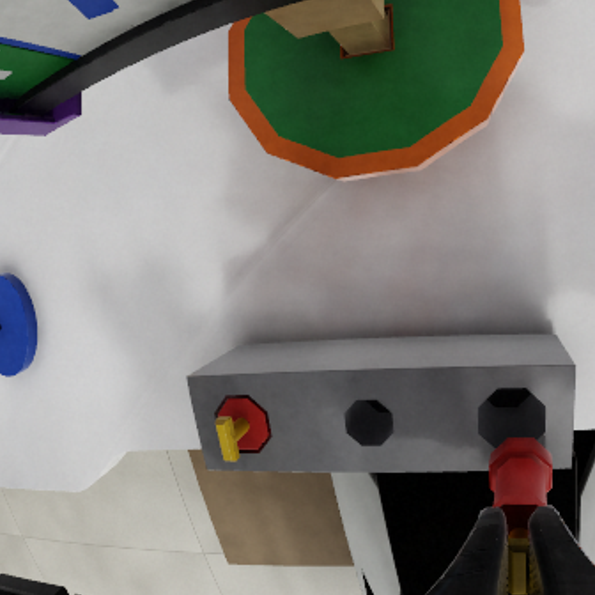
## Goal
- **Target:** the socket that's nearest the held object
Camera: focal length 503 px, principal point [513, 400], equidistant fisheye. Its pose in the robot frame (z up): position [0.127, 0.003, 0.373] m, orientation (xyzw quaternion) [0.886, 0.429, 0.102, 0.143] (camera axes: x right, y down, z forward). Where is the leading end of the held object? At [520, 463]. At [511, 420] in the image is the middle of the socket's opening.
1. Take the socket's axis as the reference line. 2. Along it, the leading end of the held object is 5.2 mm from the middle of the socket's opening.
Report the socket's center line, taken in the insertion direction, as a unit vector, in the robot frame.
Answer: [0.00, 0.00, -1.00]
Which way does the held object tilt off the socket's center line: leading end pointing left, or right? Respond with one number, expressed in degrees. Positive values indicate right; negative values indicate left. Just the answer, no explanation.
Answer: +4
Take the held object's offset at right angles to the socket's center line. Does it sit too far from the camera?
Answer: Yes.
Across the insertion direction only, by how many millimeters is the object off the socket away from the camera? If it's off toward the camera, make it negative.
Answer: +13 mm
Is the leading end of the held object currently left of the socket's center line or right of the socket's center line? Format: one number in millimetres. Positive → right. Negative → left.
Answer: +1
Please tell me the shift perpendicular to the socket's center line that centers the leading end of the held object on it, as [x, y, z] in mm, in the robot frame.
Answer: [-11.7, 5.8, 0.0]
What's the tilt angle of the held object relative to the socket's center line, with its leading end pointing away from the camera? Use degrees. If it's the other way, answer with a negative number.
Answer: +1
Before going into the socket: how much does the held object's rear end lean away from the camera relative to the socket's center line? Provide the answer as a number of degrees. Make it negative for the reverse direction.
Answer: -1
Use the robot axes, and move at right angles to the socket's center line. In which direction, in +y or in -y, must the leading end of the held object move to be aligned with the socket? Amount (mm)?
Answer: +y, 6 mm
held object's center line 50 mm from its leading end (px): [519, 561]
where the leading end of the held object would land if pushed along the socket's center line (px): [519, 456]
